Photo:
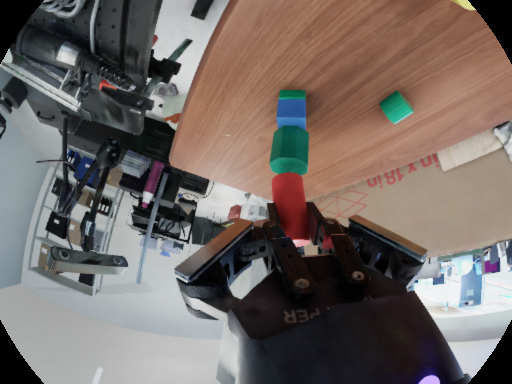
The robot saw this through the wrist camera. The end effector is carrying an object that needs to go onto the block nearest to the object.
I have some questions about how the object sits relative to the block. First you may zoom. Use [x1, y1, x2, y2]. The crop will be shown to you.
[220, 150, 360, 290]
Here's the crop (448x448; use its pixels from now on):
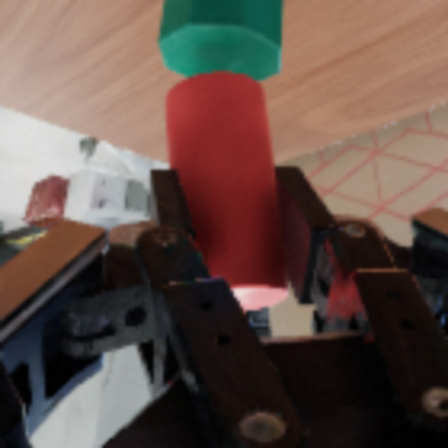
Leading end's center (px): (215, 98)
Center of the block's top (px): (220, 59)
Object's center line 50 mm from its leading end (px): (228, 261)
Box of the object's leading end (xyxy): [165, 70, 265, 122]
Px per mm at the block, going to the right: 3.2
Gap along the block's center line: 14 mm
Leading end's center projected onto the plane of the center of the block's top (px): (218, 56)

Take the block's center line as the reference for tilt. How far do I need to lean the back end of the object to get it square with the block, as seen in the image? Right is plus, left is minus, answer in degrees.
-9°

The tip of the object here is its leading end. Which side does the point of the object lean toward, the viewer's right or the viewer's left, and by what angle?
The viewer's left, 9°

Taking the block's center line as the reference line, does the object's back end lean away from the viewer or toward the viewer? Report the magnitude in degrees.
Toward, 5°

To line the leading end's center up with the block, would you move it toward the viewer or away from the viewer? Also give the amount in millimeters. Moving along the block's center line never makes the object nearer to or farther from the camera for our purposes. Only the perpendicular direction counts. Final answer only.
Away, 1 mm
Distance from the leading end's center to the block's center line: 2 mm
